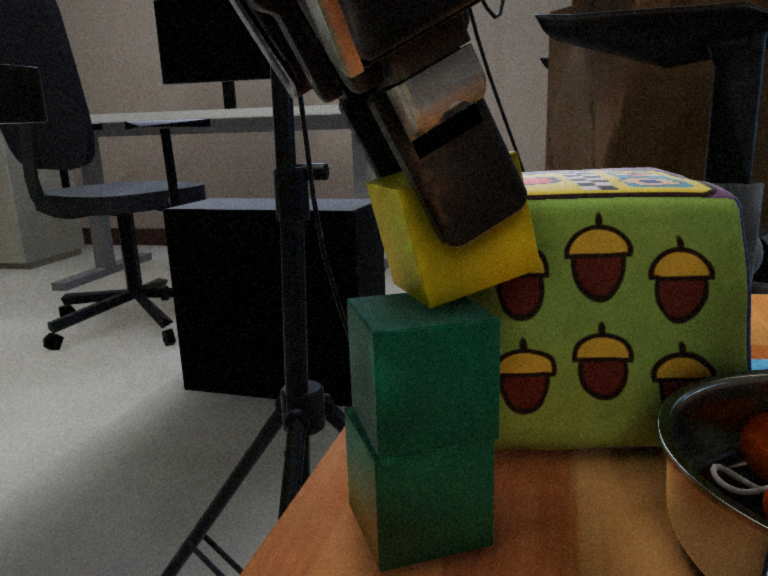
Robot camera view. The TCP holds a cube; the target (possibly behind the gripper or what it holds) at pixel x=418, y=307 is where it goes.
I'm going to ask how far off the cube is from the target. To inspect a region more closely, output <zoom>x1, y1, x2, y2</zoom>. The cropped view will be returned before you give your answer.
<zoom>290, 100, 670, 480</zoom>
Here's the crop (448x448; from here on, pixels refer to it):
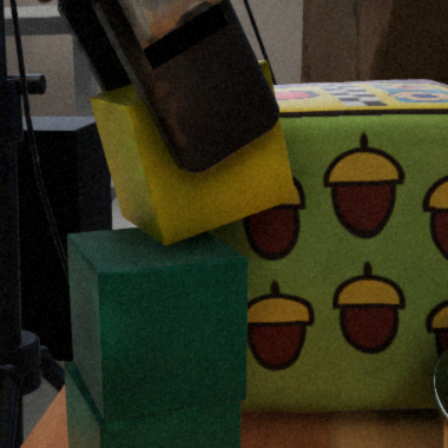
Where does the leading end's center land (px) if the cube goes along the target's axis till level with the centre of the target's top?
[203, 224]
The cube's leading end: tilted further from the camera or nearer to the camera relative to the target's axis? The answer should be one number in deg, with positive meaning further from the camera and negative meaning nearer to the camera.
+4
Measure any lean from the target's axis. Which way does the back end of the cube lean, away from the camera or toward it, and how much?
Toward the camera, 4 degrees.
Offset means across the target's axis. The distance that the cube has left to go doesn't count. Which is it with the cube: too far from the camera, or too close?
Too far from the camera, 14.9 mm.
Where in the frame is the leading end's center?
[203, 207]
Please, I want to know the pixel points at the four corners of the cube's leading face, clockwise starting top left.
[121, 216], [236, 176], [297, 198], [164, 246]
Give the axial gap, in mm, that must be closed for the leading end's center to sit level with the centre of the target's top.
3.8 mm
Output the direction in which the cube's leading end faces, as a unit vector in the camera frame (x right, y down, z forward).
[0.26, 0.92, 0.29]
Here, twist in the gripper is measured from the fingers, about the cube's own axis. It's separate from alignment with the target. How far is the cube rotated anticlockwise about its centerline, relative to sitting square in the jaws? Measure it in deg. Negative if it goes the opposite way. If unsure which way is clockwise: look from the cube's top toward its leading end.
+2
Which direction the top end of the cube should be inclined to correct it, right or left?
It should be inclined to the right.
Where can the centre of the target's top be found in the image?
[151, 244]
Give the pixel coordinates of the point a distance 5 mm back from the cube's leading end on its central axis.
[198, 186]
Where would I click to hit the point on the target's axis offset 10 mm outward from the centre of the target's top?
[150, 196]
